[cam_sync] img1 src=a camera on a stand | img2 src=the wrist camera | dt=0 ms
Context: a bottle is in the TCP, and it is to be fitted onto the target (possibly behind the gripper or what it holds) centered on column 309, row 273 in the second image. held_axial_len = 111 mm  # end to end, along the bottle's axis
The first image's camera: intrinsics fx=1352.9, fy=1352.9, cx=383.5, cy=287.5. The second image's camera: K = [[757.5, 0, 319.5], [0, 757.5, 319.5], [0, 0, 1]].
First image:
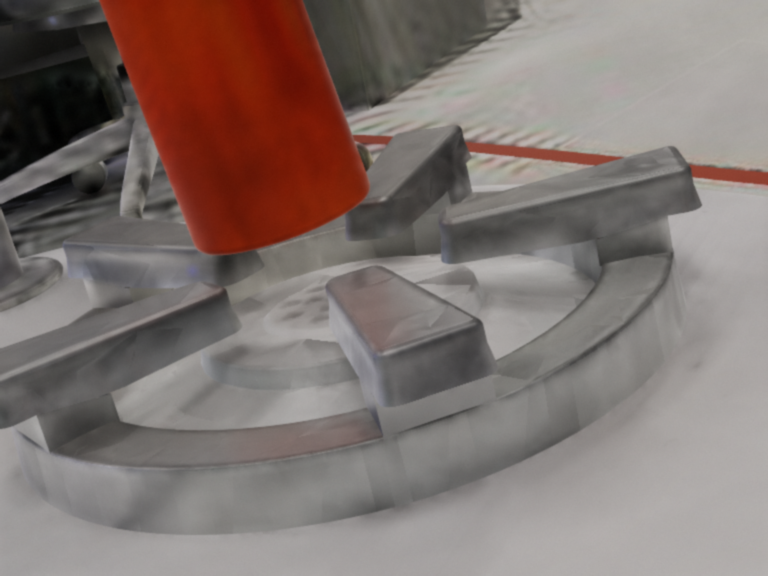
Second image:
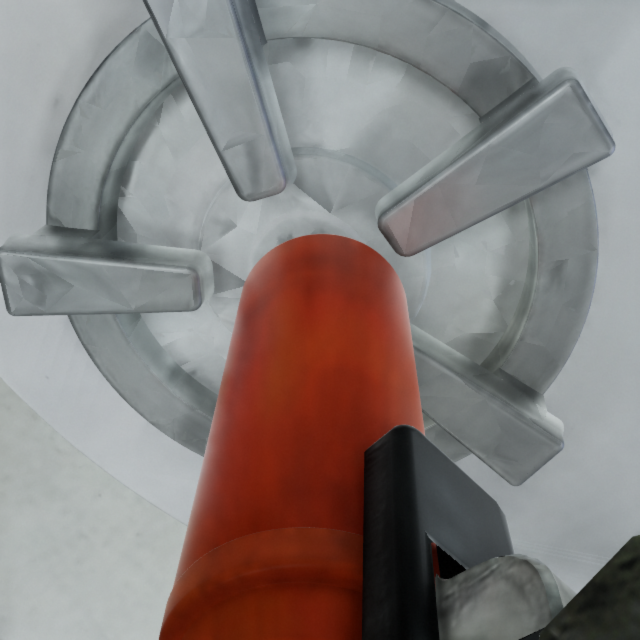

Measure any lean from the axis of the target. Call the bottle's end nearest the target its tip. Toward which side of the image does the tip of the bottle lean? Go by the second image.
Left

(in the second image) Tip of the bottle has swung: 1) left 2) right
1

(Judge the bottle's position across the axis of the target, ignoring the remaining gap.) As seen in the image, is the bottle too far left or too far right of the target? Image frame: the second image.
Too far right

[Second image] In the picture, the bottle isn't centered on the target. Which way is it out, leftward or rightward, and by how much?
Rightward, 5.7 mm
